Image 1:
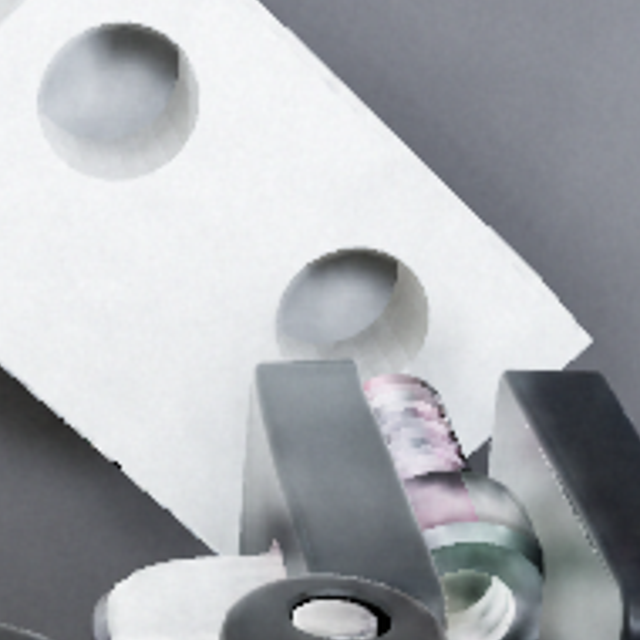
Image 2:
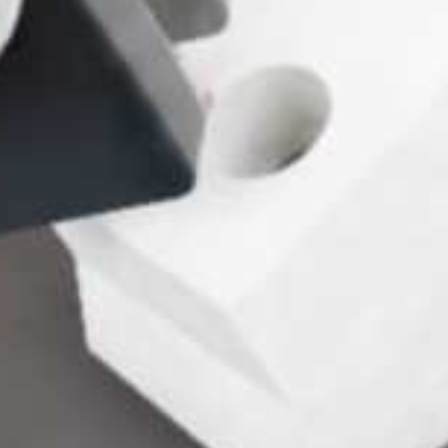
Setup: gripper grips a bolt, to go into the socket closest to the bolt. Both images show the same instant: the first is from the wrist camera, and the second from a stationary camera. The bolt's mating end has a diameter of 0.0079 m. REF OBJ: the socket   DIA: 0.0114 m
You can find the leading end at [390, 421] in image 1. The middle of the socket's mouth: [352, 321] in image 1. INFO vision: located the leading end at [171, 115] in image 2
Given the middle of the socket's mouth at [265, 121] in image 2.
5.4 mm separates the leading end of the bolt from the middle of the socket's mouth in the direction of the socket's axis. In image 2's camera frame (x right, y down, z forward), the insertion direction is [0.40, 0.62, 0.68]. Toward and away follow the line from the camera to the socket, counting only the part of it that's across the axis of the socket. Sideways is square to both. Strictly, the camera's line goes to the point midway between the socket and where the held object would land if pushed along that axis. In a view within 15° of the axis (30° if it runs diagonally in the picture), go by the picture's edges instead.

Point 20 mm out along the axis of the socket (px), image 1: [413, 426]
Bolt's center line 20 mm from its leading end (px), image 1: [449, 581]
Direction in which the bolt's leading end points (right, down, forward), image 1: [-0.06, -0.52, 0.85]
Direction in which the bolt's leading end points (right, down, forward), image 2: [0.54, 0.59, 0.61]
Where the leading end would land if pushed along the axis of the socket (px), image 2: [199, 154]
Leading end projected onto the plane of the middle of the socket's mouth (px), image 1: [374, 393]

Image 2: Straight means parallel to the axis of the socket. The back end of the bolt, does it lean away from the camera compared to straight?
Yes

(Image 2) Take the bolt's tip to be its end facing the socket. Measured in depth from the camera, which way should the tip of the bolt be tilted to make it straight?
Away from the camera

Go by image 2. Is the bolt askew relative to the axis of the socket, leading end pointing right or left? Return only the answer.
Right

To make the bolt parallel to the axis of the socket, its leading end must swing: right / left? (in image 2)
Left

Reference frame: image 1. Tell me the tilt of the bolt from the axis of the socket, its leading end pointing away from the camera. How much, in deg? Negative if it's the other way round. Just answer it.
-7
